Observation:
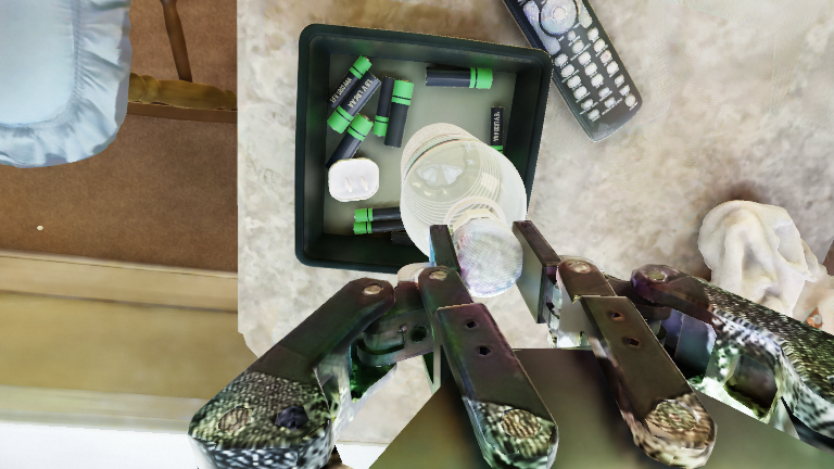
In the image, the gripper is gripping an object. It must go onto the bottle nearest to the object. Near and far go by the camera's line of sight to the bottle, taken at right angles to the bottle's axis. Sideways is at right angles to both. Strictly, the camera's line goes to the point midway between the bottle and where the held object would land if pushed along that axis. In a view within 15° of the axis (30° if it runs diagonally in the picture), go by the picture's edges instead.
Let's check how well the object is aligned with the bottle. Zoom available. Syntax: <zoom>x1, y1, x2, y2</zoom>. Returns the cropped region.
<zoom>430, 180, 550, 300</zoom>
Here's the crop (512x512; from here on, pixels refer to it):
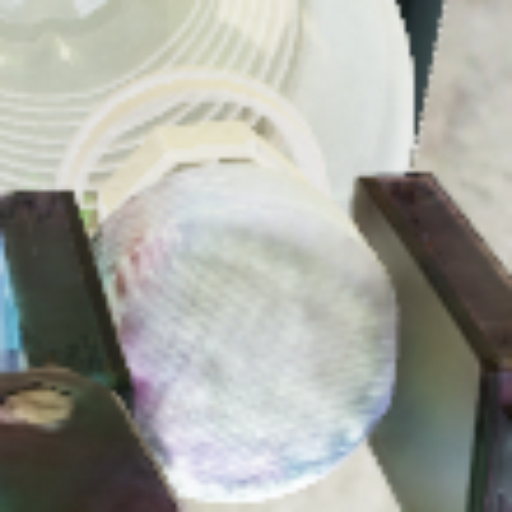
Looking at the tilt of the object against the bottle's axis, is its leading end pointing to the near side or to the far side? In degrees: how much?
1° to the near side
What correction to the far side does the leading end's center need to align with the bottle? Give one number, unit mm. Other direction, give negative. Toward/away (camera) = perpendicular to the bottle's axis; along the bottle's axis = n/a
2.2
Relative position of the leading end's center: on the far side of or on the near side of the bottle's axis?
Near side
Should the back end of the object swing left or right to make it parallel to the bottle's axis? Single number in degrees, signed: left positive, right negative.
0
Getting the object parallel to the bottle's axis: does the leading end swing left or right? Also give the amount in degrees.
0°
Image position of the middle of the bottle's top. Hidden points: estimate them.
(215, 246)
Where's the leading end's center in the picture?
(220, 312)
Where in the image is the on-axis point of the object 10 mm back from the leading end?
(244, 359)
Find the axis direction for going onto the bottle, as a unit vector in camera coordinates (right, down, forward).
[-0.04, -0.32, 0.95]
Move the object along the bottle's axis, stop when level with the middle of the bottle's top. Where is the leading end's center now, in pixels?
(183, 237)
